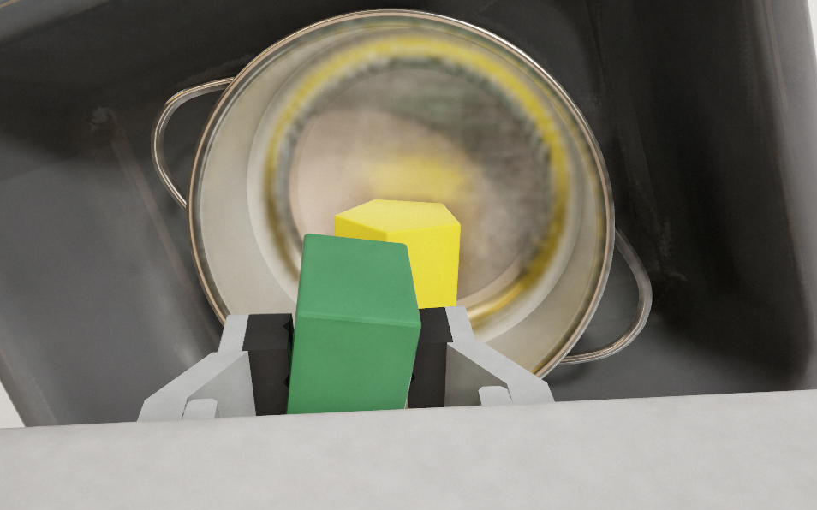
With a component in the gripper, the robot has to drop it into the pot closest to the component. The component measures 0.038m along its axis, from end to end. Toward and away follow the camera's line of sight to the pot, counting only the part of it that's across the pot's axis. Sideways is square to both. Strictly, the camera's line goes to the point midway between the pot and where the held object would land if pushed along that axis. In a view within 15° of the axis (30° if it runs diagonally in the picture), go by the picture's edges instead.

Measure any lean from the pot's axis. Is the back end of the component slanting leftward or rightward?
It slants rightward.
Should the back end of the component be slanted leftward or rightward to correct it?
It should be slanted leftward.
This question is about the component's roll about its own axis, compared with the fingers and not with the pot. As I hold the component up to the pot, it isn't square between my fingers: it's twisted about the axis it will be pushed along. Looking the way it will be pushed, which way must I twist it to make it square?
Counterclockwise
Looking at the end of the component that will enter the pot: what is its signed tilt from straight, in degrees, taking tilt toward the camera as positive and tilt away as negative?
2°
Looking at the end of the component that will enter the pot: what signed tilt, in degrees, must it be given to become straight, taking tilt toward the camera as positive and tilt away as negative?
-2°
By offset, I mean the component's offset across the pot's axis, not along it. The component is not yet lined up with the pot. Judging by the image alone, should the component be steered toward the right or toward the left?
Toward the right
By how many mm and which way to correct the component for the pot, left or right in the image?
2.5 mm right
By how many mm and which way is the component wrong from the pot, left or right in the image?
2.5 mm left
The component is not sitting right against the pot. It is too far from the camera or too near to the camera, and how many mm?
Too far from the camera, by 13.4 mm.
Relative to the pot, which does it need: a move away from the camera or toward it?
toward
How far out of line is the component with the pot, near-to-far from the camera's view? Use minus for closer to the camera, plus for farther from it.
+13.4 mm
